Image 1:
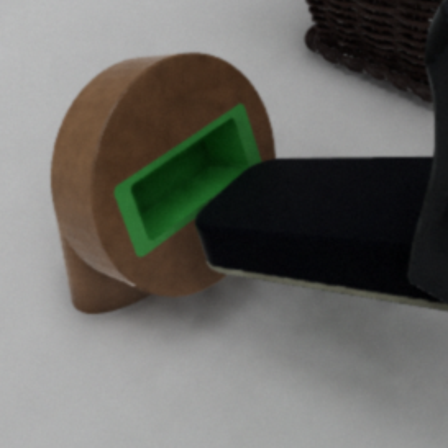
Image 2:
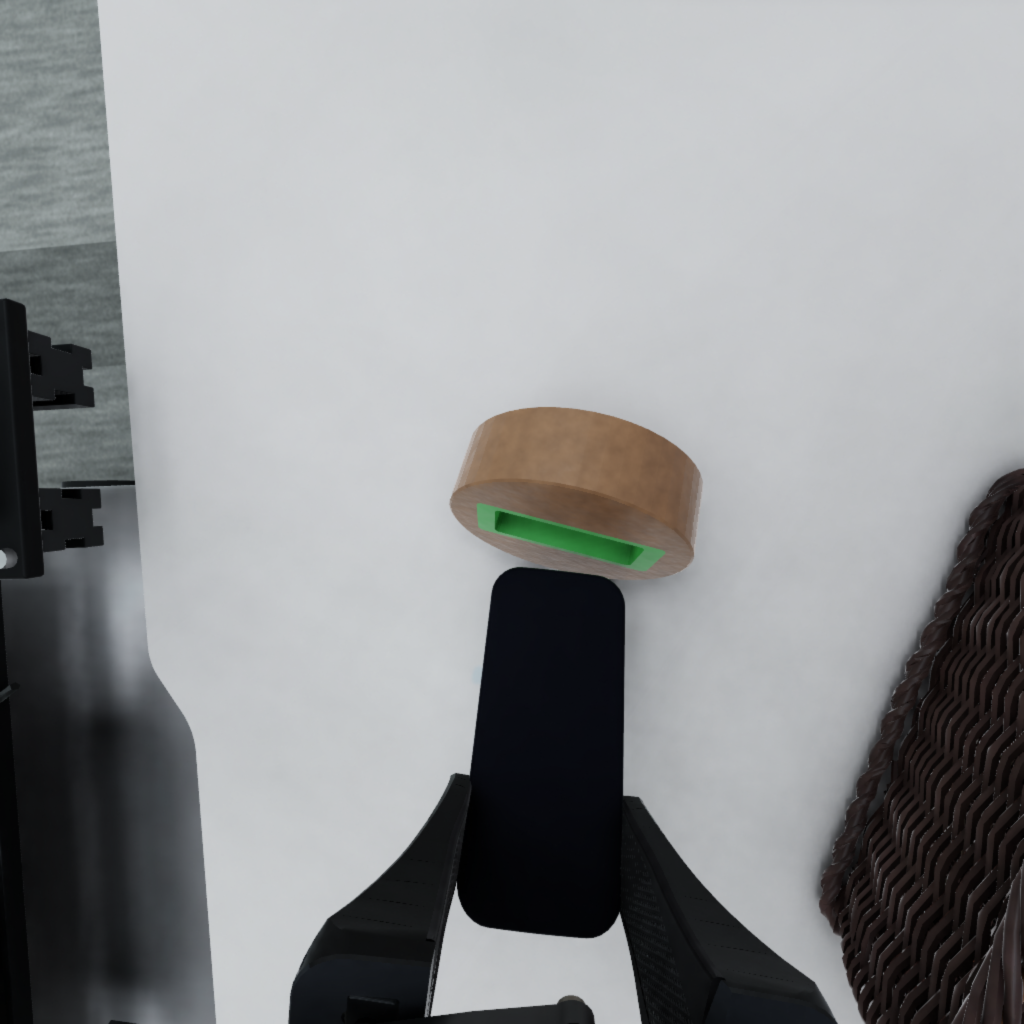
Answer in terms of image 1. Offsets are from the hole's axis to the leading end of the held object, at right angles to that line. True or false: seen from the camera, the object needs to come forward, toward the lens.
True
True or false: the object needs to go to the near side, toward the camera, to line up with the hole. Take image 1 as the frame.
True
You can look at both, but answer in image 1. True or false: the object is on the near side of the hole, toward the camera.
False
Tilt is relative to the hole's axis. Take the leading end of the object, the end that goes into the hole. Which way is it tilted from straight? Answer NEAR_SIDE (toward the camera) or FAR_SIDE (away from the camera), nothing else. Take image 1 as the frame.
NEAR_SIDE
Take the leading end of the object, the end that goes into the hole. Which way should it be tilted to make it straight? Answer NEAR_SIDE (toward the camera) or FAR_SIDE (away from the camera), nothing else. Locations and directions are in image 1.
FAR_SIDE
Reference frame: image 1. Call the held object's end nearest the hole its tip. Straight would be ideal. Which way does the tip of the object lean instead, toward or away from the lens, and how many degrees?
Toward the lens, 6°
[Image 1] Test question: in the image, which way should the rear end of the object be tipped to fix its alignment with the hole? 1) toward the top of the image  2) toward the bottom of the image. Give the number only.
2
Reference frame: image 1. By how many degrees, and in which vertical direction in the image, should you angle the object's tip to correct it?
6° up
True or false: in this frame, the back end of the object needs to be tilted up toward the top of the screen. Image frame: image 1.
False
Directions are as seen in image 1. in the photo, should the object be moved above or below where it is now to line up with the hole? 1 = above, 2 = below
1
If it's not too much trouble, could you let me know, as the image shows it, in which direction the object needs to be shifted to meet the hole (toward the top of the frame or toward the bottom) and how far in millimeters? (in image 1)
Toward the top of the frame, 10 mm
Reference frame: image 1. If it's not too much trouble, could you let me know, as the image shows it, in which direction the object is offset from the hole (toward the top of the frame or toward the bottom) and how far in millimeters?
Toward the bottom of the frame, 10 mm
